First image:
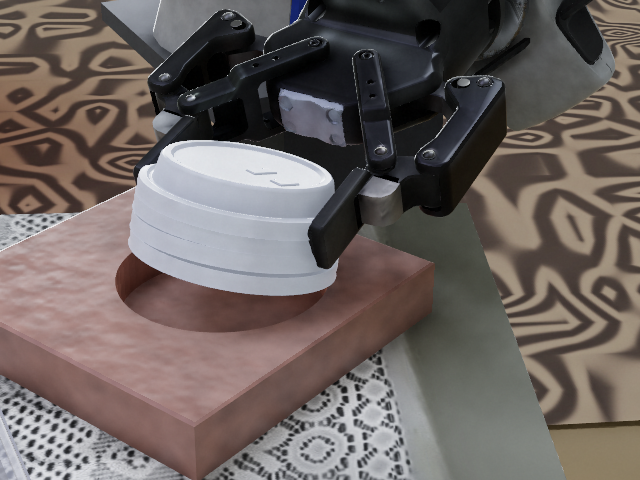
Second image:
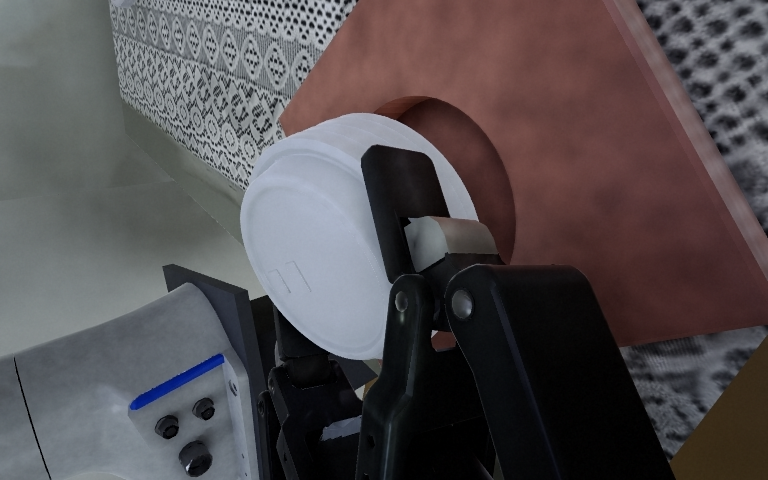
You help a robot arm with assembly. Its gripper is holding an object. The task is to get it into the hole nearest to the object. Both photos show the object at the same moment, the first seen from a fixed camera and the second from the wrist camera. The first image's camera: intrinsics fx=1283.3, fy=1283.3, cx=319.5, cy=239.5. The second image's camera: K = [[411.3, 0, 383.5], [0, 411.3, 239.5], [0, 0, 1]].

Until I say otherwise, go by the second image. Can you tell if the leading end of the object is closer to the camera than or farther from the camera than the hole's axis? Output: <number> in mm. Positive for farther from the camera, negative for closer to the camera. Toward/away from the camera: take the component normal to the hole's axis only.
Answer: +6.7
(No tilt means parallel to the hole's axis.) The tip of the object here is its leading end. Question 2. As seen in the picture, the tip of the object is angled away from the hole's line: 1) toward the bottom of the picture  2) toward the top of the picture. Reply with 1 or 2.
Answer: 2
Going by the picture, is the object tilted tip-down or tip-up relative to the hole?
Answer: tip-up
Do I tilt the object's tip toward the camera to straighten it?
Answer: Yes.
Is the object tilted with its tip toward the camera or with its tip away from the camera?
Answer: It's tilted 3° with its tip away from the camera.
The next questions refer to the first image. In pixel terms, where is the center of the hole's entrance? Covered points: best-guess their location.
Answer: [223, 275]
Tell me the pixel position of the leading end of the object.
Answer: [232, 258]
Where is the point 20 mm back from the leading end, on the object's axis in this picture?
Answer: [241, 209]
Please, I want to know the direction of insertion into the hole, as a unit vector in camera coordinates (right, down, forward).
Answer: [-0.01, 0.88, 0.48]
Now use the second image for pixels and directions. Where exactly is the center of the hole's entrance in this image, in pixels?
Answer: [412, 214]
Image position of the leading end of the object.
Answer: [381, 223]
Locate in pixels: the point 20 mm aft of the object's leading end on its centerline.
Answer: [347, 248]
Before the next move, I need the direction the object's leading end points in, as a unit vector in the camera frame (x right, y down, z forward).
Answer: [0.58, -0.46, 0.67]
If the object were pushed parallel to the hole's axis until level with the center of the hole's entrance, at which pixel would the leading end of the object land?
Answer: [401, 217]
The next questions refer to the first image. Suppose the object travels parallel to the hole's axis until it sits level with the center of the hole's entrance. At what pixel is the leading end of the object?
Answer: [233, 281]
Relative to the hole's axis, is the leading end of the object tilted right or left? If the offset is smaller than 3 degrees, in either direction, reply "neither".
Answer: Left
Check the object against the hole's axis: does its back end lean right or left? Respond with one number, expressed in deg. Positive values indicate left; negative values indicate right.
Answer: -11
